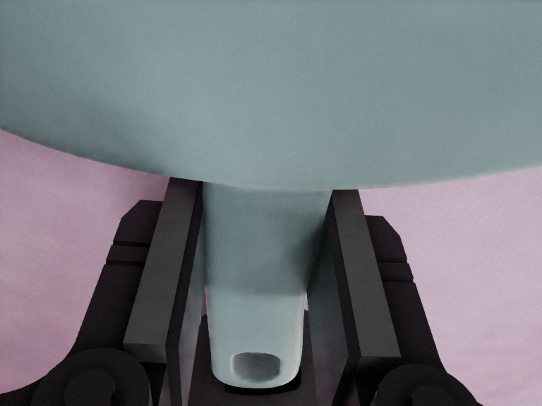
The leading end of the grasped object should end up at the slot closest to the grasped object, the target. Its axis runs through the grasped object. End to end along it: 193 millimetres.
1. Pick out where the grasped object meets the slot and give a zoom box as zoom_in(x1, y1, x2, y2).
zoom_in(100, 116, 390, 406)
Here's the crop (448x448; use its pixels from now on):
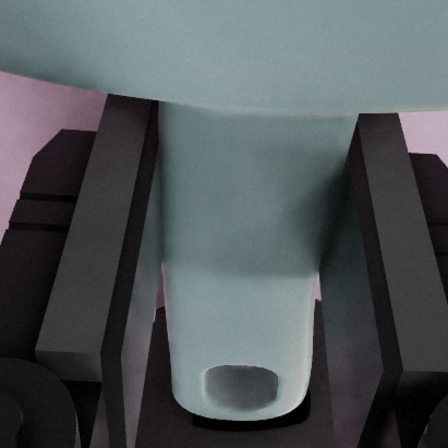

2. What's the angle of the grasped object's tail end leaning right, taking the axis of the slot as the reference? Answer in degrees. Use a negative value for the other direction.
+3.0

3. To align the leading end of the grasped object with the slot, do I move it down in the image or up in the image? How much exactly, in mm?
0 mm

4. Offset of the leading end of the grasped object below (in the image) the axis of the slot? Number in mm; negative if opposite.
0

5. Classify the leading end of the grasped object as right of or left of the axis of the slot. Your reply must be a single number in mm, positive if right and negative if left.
-1

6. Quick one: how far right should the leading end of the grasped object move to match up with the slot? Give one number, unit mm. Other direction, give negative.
+1

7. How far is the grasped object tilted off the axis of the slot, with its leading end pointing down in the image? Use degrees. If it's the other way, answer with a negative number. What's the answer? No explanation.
+11.6
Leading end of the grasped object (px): (241, 400)
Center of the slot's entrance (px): (246, 404)
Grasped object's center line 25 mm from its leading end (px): (241, 334)
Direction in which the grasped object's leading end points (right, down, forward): [-0.02, 0.67, 0.74]

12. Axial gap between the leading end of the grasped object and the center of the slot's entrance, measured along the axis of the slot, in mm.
Can't tell exactly when looking along the axis: roughly 0 to 15 mm. A side view would help.
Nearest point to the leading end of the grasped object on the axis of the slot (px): (244, 397)
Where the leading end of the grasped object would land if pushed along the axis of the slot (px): (243, 407)
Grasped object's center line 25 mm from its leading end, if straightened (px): (231, 367)
